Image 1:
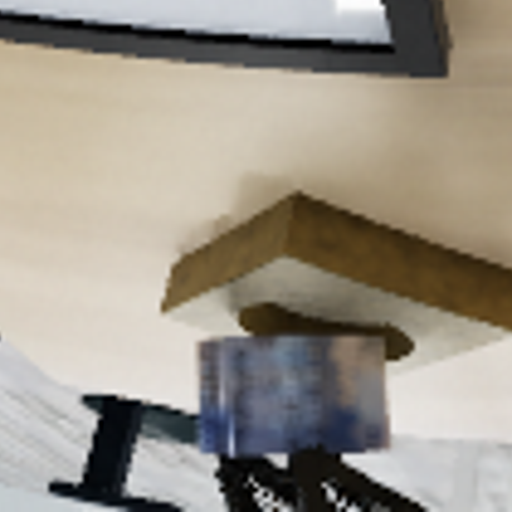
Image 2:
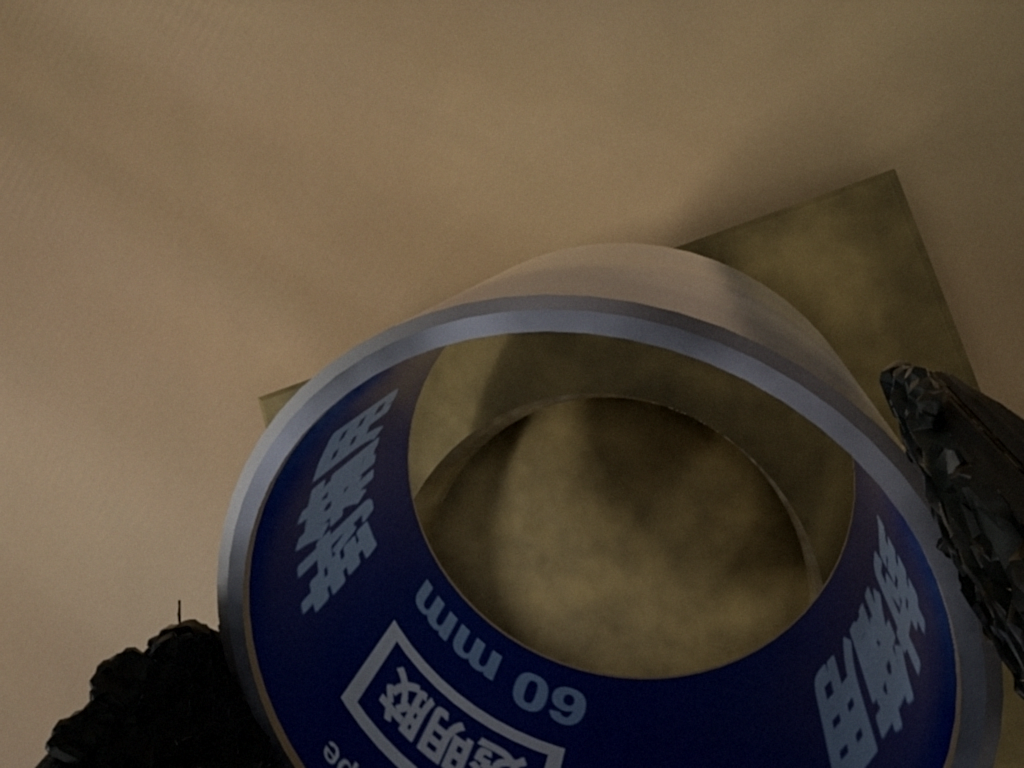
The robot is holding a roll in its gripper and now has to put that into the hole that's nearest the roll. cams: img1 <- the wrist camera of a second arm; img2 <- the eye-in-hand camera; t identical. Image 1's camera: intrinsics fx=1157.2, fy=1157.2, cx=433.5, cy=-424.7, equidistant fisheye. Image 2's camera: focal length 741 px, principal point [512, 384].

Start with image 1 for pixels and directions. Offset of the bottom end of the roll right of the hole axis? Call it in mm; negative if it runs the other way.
-14.8
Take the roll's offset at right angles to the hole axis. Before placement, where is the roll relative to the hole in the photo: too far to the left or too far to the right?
It's too far to the left.
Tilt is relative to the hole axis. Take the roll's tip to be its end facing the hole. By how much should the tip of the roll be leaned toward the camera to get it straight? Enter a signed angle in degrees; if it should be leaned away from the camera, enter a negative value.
-13°
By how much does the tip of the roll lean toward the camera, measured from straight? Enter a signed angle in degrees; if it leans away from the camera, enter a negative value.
13°
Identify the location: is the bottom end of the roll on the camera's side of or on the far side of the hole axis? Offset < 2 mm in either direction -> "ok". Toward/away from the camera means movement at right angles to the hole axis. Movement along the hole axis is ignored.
Camera's side
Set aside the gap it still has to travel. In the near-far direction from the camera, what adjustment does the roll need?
Move it farther from the camera.
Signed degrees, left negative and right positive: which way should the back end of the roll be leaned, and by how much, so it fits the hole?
-13°
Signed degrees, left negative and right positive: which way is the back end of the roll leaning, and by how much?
+13°
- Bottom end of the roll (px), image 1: [290, 342]
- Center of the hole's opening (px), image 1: [324, 335]
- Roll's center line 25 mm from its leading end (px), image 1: [292, 394]
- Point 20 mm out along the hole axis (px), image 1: [317, 373]
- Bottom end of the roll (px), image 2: [615, 486]
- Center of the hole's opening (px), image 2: [592, 612]
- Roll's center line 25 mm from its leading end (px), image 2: [596, 555]
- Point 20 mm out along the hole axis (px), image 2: [576, 642]
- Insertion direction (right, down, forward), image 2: [0.24, 0.05, 0.97]
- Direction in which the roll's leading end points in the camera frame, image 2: [0.24, -0.27, 0.93]
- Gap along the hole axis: 13.8 mm
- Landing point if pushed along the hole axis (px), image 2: [623, 480]
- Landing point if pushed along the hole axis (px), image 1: [295, 315]
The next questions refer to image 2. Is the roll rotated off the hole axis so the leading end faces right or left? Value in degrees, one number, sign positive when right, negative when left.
1
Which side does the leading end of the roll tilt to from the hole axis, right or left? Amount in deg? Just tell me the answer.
1° right
